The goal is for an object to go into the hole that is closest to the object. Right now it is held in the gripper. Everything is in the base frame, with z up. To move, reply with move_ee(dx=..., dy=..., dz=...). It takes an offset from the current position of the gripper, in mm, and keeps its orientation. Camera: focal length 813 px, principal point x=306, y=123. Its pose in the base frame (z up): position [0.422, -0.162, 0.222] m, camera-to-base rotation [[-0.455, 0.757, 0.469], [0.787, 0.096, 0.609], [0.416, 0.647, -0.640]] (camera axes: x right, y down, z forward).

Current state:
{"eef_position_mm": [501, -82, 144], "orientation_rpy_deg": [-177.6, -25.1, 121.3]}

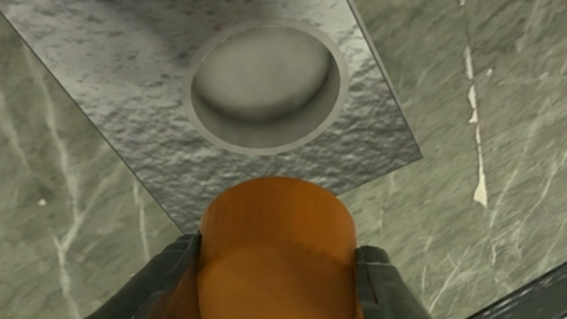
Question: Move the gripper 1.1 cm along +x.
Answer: move_ee(dx=11, dy=0, dz=0)
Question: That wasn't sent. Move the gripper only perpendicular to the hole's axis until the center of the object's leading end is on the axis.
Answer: move_ee(dx=-8, dy=-1, dz=0)
